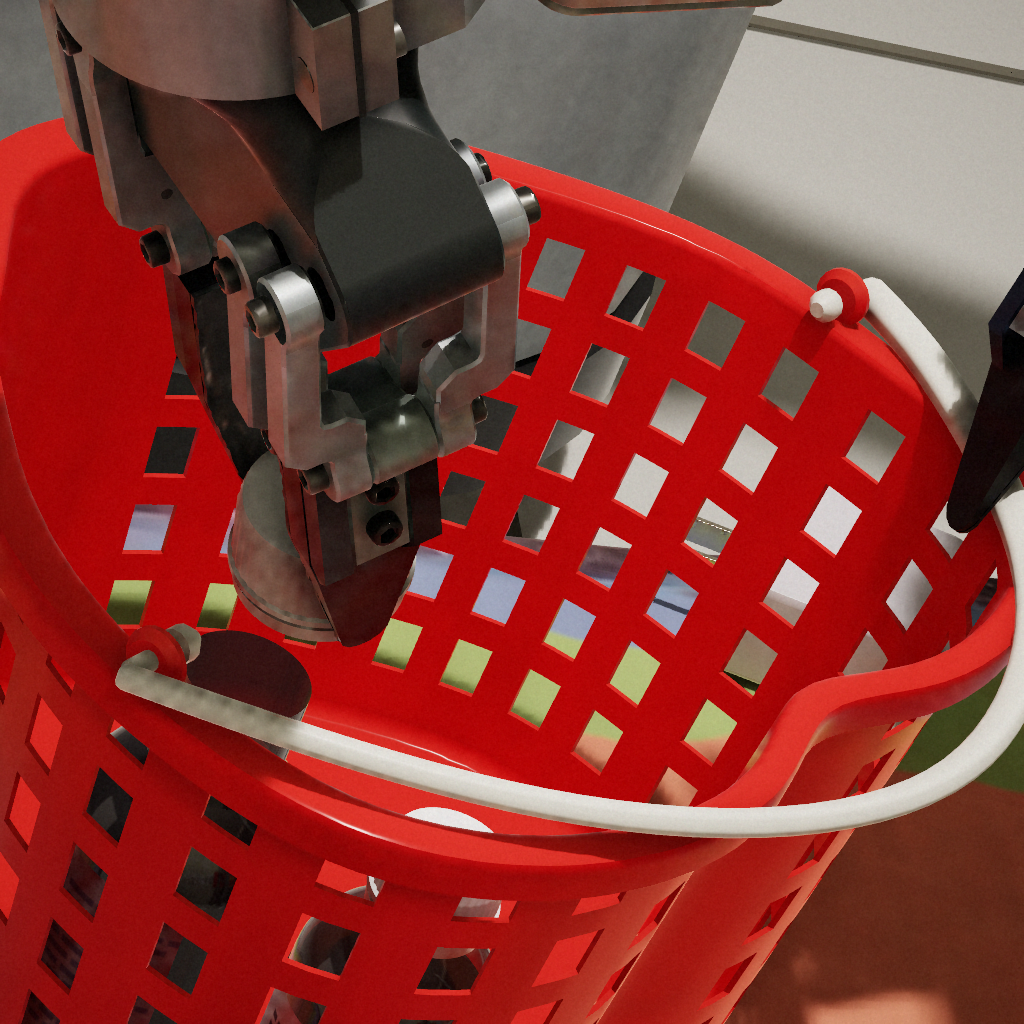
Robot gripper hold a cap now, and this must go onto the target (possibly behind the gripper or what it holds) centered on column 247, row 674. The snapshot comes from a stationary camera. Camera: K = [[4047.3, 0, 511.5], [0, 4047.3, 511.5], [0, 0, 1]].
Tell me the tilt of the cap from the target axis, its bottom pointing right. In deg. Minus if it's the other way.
9
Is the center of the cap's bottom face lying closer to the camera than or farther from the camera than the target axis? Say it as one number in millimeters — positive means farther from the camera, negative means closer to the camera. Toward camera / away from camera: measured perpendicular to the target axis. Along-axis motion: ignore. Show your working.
Bottom at (319, 575), target at (247, 674)
Gap along the axis ≈ 18.7 mm
Pushed straight on, it lands at (285, 661)
Its miss has a component of 26.2 px farther from the camera
Scale that way ≈ 3.73 px/mm
Offset = 26.2 / 3.73 = 7.0 mm
Answer: 7.0
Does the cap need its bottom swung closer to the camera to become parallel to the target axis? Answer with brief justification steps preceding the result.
If it were straight, the cap would be seen about 54° from end-on
It's seen about 41° from end-on
Its top leans 54 - 41 = 13° closer to the camera, so its bottom points farther from the camera
Answer: Yes
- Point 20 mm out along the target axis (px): (283, 582)
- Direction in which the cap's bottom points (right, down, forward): [-0.12, 0.67, 0.74]
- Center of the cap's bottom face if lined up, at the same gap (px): (281, 588)
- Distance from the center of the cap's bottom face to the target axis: 8.6 mm
